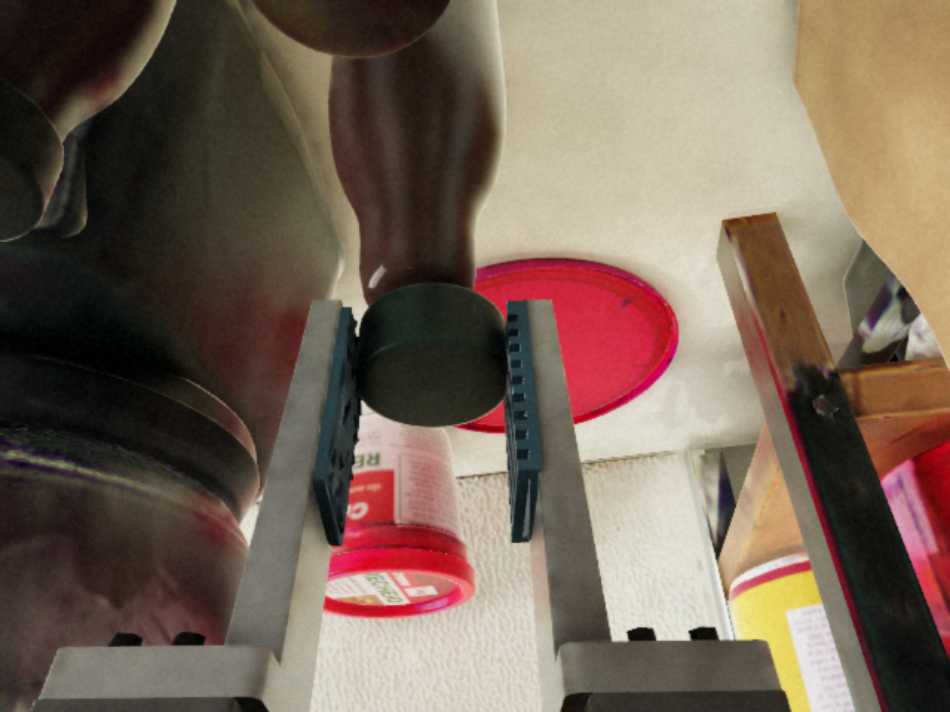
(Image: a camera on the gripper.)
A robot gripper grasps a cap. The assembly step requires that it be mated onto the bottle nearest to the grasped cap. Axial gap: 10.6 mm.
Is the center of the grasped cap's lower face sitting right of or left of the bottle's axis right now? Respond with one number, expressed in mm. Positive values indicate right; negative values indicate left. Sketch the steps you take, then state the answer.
Leading end at (433, 331), bottle at (418, 302)
Gap along the axis ≈ 10.6 mm
Pushed straight on, it lands at (432, 293)
Its miss has a component of 14.3 px right
Scale that way ≈ 4.44 px/mm
Offset = 14.3 / 4.44 = 3.2 mm
Answer: +3.2
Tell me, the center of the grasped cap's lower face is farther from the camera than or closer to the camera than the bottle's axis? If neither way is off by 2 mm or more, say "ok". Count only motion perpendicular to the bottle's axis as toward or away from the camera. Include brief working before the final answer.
Leading end at (433, 331), bottle at (418, 302)
Gap along the axis ≈ 10.6 mm
Pushed straight on, it lands at (432, 293)
Its miss has a component of 9.5 px closer to the camera
Scale that way ≈ 2.75 px/mm
Offset = 9.5 / 2.75 = 3.5 mm
Answer: closer
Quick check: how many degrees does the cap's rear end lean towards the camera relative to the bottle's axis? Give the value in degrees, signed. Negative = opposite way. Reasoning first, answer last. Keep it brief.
Leading end at (433, 331)
10 mm back along its center line: (433, 369)
If it were straight, that would be at (433, 371)
The difference has a component of 2.0 px closer to the camera
At about 2.58 px/mm, that's 2.0 / 2.58 = 0.8 mm
Its rear end leans asin(0.8 / 10) = 5° that way, so its leading end points farther from the camera
Answer: +5
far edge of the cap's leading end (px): (432, 375)
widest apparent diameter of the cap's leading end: 147 px
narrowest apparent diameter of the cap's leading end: 94 px
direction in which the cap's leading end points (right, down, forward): [-0.04, -0.79, 0.61]
